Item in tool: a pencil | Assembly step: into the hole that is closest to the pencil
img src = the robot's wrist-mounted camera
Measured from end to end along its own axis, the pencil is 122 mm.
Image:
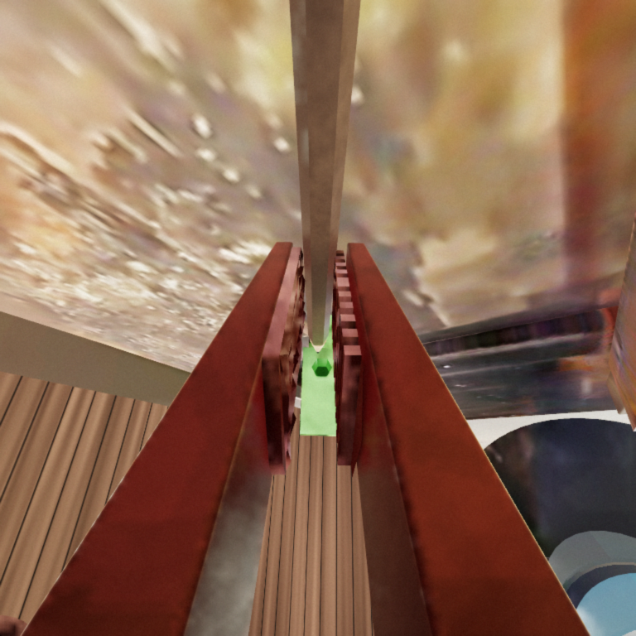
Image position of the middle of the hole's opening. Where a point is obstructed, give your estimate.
[321, 367]
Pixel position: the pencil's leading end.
[317, 352]
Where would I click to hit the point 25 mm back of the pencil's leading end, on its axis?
[318, 328]
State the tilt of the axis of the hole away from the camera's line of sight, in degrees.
7
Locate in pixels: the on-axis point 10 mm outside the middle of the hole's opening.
[321, 364]
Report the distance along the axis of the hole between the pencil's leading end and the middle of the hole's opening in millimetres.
Hard to tell from nearly end-on: probably 0 to 13 mm. A side view would settle it.
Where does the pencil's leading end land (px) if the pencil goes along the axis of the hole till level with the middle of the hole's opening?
[317, 353]
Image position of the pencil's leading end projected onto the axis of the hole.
[321, 367]
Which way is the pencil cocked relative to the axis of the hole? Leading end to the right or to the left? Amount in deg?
1 degree left
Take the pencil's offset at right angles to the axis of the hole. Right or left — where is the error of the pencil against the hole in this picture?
Left
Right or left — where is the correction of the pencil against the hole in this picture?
Right
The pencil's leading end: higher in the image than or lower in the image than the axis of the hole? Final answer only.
Higher
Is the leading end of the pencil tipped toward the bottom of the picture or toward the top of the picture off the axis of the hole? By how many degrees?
9 degrees down
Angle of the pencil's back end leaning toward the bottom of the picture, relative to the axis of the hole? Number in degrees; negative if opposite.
-9
